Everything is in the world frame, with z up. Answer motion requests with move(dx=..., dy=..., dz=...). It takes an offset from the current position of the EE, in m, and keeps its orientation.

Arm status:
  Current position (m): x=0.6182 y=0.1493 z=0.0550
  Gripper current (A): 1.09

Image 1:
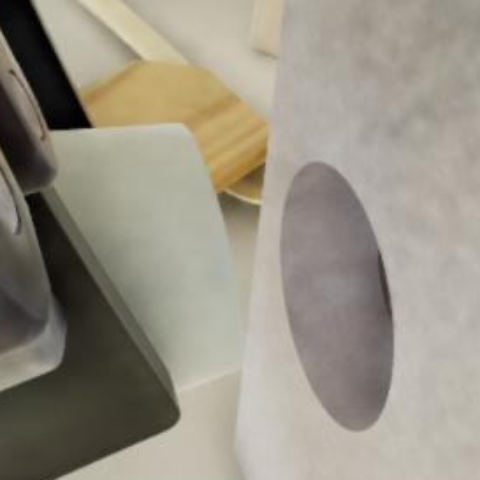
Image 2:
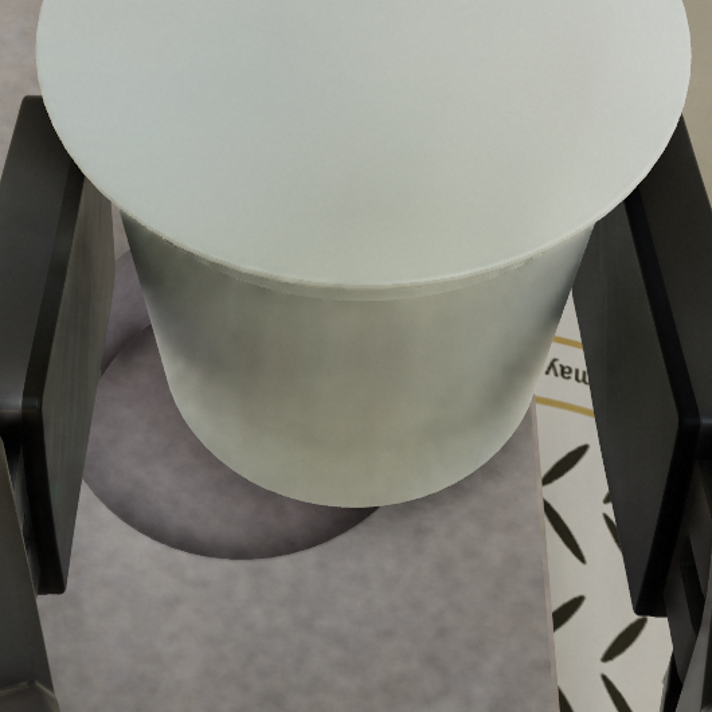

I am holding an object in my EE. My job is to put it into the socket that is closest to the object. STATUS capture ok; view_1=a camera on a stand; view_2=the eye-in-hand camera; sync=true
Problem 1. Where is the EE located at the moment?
x=0.6182 y=0.1493 z=0.0550
